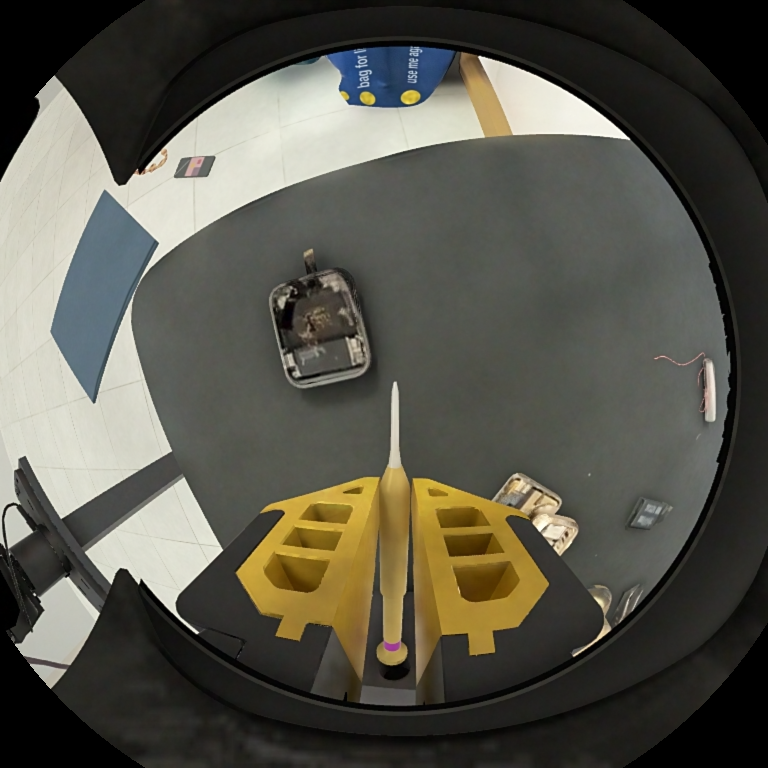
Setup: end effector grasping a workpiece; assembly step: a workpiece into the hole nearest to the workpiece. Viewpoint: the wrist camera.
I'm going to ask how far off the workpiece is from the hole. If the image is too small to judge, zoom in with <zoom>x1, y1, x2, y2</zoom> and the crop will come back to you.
<zoom>340, 590, 470, 720</zoom>
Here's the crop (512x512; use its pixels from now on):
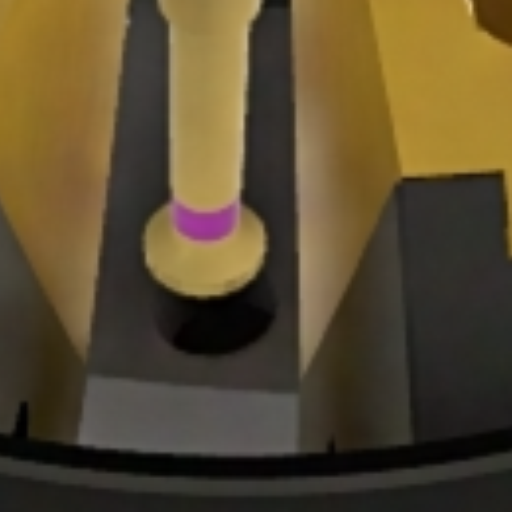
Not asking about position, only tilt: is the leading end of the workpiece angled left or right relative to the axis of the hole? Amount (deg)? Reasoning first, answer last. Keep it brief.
Leading end at [204, 254]
30 mm back along its center line: [207, 116]
If it were straight, that would be at [161, 121]
The difference has a component of 46.0 px right
At about 9.67 px/mm, that's 46.0 / 9.67 = 4.8 mm
Its tail end leans asin(4.8 / 30) = 9° that way, so its leading end points left
So: 9° left
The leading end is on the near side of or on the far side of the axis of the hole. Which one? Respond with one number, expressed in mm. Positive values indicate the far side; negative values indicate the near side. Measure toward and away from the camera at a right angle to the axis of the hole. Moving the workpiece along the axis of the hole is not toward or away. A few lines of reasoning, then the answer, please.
Leading end at [204, 254], hole at [214, 305]
Gap along the axis ≈ 7.4 mm
Pushed straight in, it lands at [213, 281]
Its miss has a component of 24.1 px to the far side
Scale that way ≈ 6.38 px/mm
Offset = 24.1 / 6.38 = 3.8 mm
So: 3.8
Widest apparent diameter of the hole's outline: 128 px
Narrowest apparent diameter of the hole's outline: 97 px
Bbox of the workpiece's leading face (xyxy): [144, 210, 264, 300]
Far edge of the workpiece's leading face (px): [190, 211]
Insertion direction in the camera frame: [0.16, 0.97, 0.17]
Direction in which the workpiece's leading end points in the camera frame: [0.00, 0.99, 0.15]
